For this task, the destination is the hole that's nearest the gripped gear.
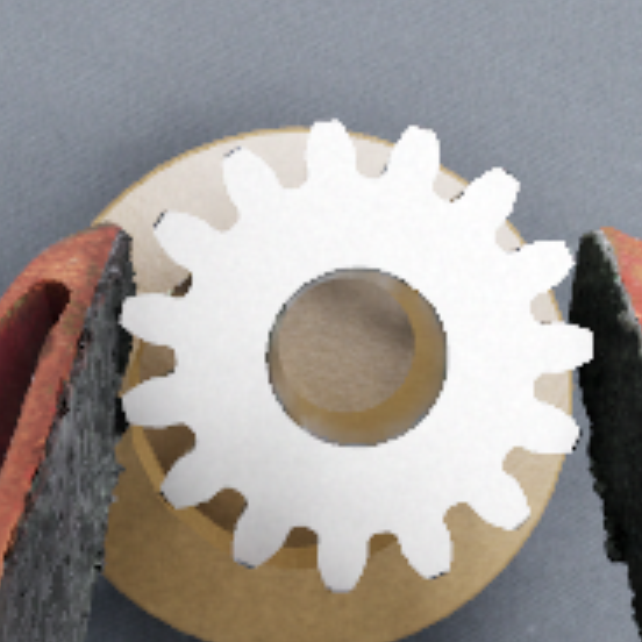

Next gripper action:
Tilt the gripped gear's rear end 3° to the right and 3° toward the bottom of the picture, pivoting on its leading end. Shift the gripped gear 3.7 mm to the left and 10.6 mm toward the bottom of the picture. Then slide it straight in.
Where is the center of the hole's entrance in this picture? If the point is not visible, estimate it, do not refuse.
(304, 404)
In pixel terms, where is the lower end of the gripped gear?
(346, 345)
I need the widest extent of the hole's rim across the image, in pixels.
348 px
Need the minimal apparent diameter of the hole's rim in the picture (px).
336 px
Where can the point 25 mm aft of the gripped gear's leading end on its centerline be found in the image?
(357, 357)
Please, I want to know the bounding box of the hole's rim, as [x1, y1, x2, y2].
[130, 230, 477, 568]
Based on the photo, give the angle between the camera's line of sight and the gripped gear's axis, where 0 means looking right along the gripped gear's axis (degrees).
3°
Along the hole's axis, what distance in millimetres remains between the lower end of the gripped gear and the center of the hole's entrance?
Can't tell exactly when looking along the axis: about 18 to 32 mm. A look from the side would help.
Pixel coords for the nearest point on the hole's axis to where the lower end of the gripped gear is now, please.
(313, 438)
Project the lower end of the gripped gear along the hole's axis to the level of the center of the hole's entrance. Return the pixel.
(331, 327)
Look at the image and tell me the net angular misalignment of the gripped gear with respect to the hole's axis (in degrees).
4°
